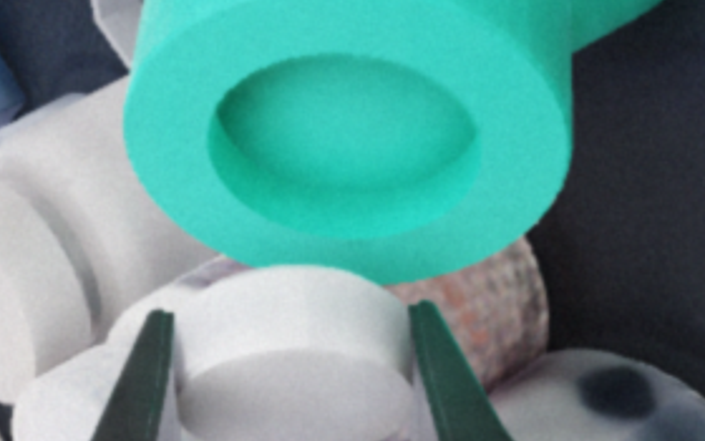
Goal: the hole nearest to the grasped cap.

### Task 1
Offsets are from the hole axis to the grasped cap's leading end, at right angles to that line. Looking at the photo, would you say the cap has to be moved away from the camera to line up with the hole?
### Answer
No
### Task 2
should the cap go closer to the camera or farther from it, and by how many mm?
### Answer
closer to the camera, 16.4 mm
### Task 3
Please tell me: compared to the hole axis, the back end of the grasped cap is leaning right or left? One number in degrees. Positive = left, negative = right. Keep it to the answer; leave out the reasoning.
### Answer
-8
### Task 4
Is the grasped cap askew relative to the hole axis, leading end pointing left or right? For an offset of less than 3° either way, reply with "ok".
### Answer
Left
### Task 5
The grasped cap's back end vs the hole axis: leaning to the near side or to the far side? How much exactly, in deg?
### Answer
Far side, 6°
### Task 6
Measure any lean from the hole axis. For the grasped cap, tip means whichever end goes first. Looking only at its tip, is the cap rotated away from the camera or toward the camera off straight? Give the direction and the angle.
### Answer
Toward the camera, 6°
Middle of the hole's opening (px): (342, 151)
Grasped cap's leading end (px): (290, 321)
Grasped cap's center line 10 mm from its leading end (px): (293, 400)
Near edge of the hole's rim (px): (354, 54)
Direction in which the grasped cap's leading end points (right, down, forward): [0.00, -0.86, 0.51]
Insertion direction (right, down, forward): [0.13, -0.80, 0.59]
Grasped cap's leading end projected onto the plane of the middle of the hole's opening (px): (298, 242)
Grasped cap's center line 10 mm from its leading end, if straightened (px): (281, 395)
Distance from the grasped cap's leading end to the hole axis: 16.9 mm
